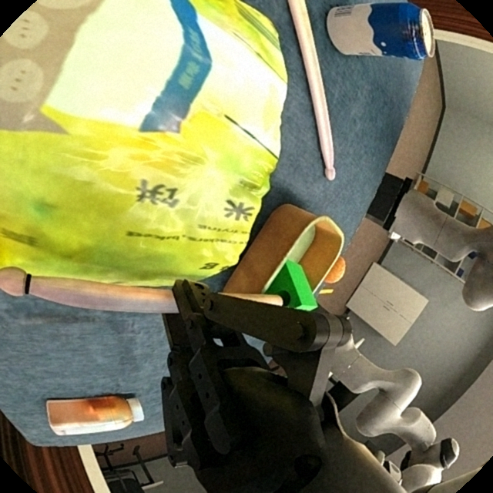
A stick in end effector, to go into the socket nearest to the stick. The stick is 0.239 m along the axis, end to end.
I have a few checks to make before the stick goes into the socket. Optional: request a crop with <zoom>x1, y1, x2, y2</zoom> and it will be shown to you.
<zoom>230, 260, 330, 360</zoom>
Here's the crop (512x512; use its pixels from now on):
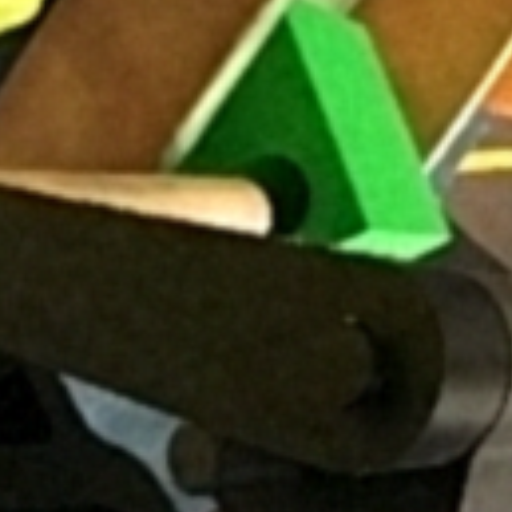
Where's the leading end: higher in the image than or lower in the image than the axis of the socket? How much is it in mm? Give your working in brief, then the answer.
Leading end at [246, 214], socket at [267, 200]
Gap along the axis ≈ 11.6 mm
Pushed straight in, it lands at [274, 218]
Its miss has a component of 17.1 px down in the image
Scale that way ≈ 4.52 px/mm
Offset = 17.1 / 4.52 = 3.8 mm
=> 3.8 mm lower
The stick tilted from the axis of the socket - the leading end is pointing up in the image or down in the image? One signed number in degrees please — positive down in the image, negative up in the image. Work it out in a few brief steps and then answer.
Leading end at [246, 214]
10 mm back along its center line: [220, 215]
If it were straight, that would be at [221, 211]
The difference has a component of 3.9 px down in the image
At about 4.88 px/mm, that's 3.9 / 4.88 = 0.8 mm
Its tail end leans asin(0.8 / 10) = 5° that way, so its leading end points up in the image
=> -5
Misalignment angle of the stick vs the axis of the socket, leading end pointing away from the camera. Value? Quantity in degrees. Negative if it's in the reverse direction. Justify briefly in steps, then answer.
If it were straight, the stick would be seen about 31° from end-on
It's seen about 32° from end-on
Its tail end leans 32 - 31 = 1° away from the camera, so its leading end points towards the camera
=> -1
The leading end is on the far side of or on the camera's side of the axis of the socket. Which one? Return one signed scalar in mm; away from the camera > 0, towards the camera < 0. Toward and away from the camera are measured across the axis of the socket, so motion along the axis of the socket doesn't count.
-2.3
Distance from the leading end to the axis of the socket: 4.4 mm
